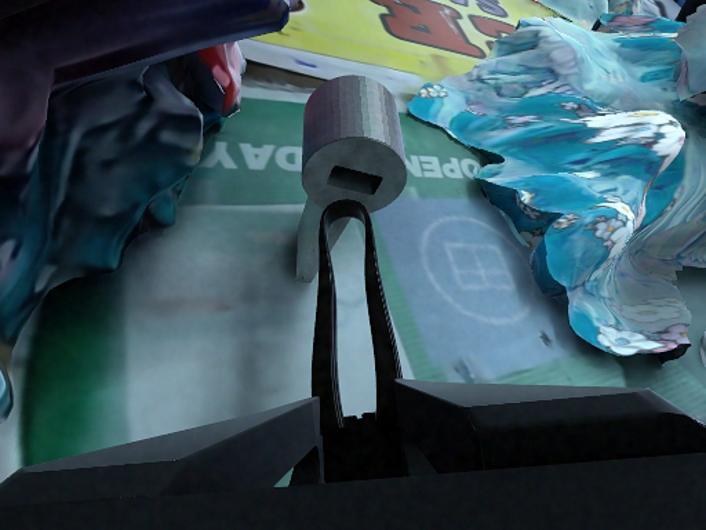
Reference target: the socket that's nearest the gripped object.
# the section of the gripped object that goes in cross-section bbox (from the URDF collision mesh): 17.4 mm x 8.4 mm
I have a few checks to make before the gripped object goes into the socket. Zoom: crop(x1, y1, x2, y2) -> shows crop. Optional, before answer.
crop(200, 80, 510, 390)
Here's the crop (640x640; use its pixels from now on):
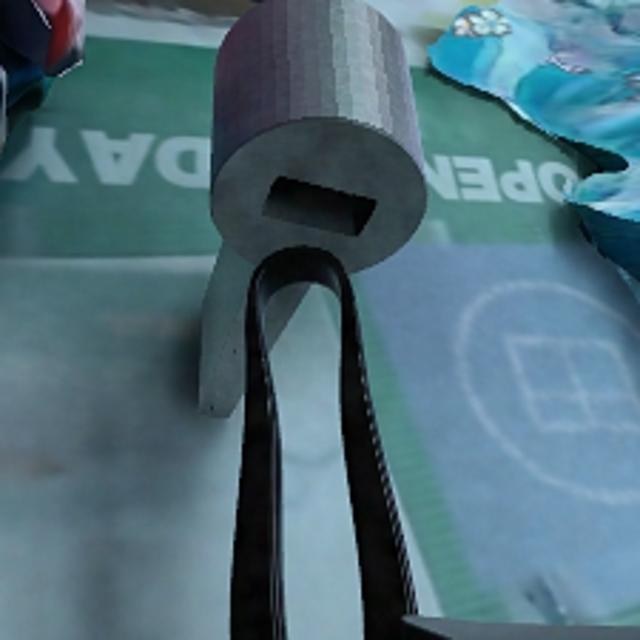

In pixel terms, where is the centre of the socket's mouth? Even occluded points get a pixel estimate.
(319, 207)

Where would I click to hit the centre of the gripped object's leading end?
(297, 260)

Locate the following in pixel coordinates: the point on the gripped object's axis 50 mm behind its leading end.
(319, 545)

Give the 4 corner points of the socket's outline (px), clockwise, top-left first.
(276, 174), (379, 200), (358, 238), (259, 215)

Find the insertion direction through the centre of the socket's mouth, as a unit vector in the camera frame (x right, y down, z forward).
[-0.04, -0.83, 0.56]

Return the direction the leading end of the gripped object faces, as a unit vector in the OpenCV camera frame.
[-0.07, -0.85, 0.53]

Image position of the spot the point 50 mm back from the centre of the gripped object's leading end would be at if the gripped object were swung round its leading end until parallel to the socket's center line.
(308, 539)

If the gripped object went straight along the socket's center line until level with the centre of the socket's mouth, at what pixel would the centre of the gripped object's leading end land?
(296, 214)

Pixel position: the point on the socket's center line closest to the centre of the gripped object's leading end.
(321, 254)

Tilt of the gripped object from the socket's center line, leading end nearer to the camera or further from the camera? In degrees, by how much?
nearer, 3 degrees

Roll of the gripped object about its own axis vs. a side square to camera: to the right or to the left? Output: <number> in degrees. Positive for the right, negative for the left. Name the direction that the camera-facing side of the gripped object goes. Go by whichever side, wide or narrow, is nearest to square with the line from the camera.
-3

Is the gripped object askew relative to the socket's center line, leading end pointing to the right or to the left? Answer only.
left

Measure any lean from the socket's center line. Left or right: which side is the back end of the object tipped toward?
Right

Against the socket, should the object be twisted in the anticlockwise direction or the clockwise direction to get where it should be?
clockwise

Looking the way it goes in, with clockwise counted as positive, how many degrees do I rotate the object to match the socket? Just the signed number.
+25
